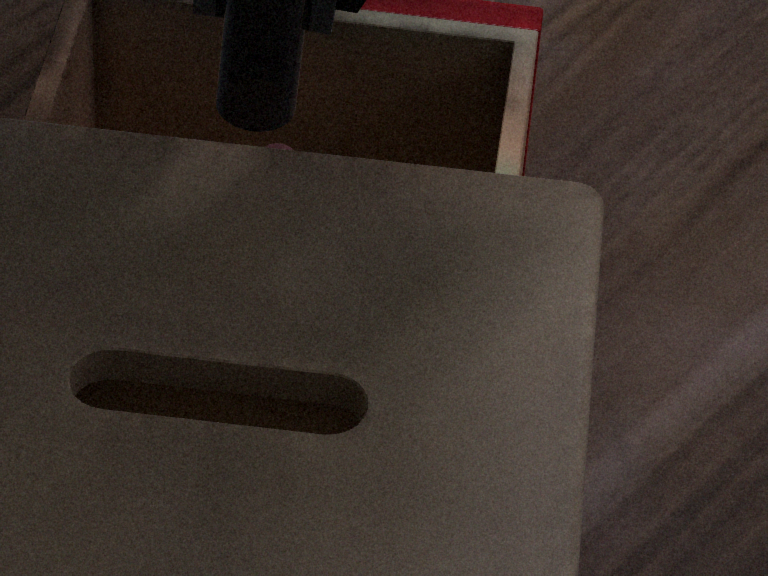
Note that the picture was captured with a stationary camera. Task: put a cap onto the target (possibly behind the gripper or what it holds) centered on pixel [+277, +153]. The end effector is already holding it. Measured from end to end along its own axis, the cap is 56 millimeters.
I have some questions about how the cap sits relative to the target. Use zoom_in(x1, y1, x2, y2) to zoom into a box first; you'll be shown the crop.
zoom_in(100, 0, 350, 250)
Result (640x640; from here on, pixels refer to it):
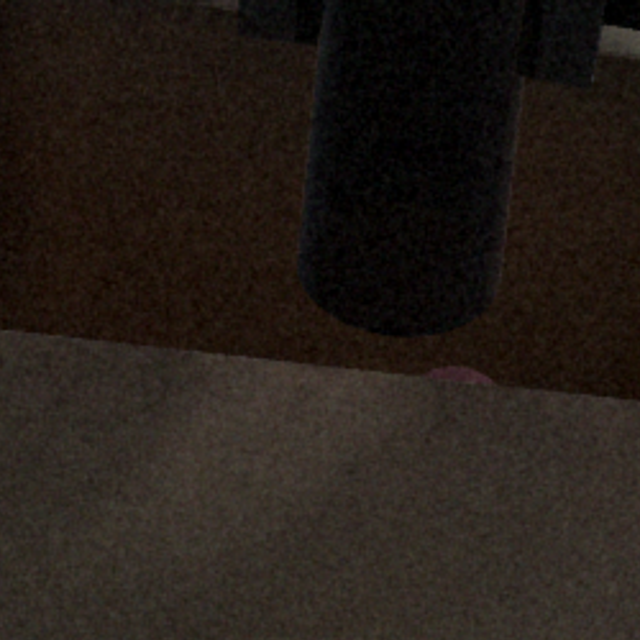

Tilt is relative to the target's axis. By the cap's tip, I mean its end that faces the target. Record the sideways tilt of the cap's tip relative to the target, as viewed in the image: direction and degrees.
Left, 3°

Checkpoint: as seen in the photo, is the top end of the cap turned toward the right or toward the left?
right
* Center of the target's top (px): (454, 393)
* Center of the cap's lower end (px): (398, 267)
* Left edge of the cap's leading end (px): (295, 259)
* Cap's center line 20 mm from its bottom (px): (417, 99)
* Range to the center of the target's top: 64.5 cm
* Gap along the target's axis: 15.2 mm
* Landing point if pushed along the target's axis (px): (394, 393)
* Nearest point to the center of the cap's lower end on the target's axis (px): (459, 268)
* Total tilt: 3 degrees
